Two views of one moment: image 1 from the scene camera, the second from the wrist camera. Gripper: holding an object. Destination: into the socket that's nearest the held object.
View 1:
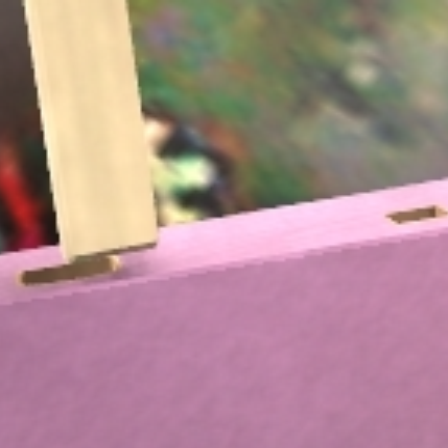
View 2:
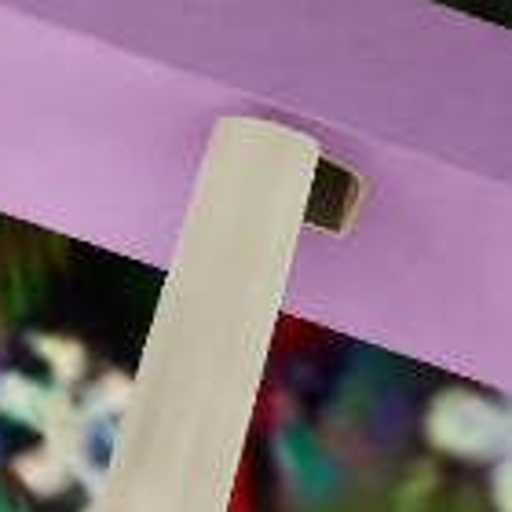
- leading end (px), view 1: (112,255)
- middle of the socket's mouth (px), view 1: (68,272)
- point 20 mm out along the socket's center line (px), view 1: (42,87)
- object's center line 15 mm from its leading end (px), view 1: (90,112)
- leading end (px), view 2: (265,142)
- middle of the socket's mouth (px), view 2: (301,185)
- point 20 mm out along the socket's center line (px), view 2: (270,317)
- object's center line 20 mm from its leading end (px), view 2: (219,308)
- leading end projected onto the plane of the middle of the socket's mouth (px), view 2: (269,129)
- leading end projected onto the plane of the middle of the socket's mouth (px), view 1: (114,275)

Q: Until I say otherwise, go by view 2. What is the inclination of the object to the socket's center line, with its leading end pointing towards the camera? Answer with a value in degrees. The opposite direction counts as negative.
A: 12

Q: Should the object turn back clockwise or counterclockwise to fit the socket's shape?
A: clockwise

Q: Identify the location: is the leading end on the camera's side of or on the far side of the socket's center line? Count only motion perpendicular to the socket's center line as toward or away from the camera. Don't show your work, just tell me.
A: camera's side

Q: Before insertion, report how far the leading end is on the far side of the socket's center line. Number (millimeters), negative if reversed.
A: -5.2
